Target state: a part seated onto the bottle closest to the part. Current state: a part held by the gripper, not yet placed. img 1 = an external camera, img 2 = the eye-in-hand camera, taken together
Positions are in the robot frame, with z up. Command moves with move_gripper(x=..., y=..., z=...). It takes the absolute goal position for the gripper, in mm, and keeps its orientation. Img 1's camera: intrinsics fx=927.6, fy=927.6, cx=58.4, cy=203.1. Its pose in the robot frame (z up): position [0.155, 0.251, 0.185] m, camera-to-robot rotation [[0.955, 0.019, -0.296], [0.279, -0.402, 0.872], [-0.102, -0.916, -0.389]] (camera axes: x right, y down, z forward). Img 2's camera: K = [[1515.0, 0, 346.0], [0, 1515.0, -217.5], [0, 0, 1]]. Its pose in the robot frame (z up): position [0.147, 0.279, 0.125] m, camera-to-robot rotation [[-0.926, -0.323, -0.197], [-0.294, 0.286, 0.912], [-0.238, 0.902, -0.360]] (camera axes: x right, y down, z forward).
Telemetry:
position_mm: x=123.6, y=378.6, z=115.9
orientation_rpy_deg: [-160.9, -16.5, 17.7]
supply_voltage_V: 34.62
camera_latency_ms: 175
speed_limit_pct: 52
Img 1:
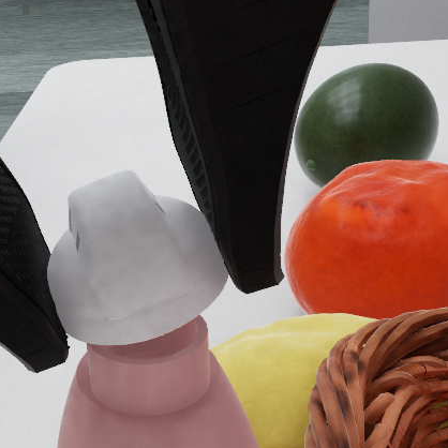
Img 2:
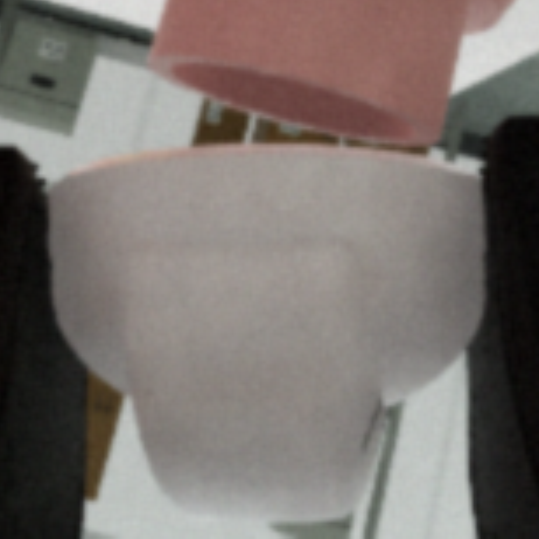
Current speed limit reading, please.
52%
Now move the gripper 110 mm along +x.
move_gripper(x=233.6, y=378.6, z=115.9)
